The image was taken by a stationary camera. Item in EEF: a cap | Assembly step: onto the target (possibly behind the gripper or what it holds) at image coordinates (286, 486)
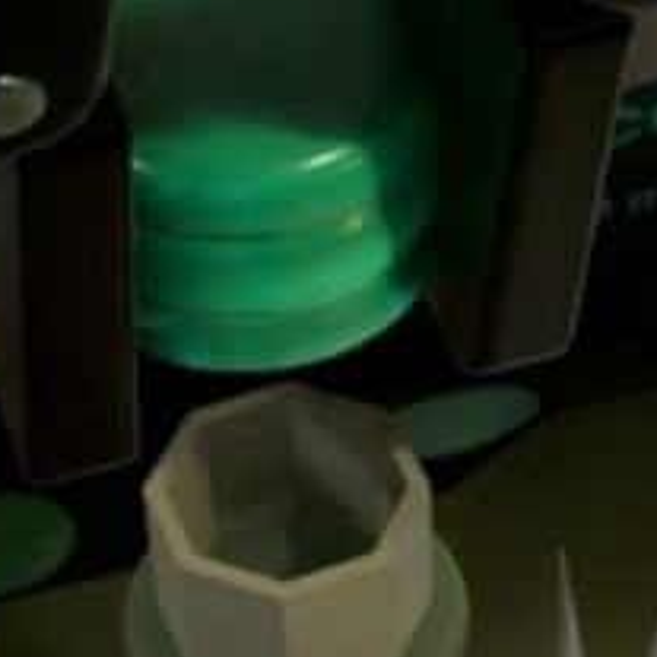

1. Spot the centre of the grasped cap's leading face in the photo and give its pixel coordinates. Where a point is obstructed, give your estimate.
x=251, y=239
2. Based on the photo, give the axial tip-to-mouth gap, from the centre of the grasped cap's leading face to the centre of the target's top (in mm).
20.8 mm
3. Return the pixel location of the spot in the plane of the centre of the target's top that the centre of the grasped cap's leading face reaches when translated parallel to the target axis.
x=265, y=445
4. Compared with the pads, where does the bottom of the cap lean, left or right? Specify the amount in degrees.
Right, 1°
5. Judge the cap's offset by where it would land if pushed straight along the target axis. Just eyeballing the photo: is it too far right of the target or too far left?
It's too far left.
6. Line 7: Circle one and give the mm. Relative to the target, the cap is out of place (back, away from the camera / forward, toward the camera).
Back, away from the camera, 4.0 mm
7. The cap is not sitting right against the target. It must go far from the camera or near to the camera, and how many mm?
Near to the camera, by 4.0 mm.
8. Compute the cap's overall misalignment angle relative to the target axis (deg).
2°
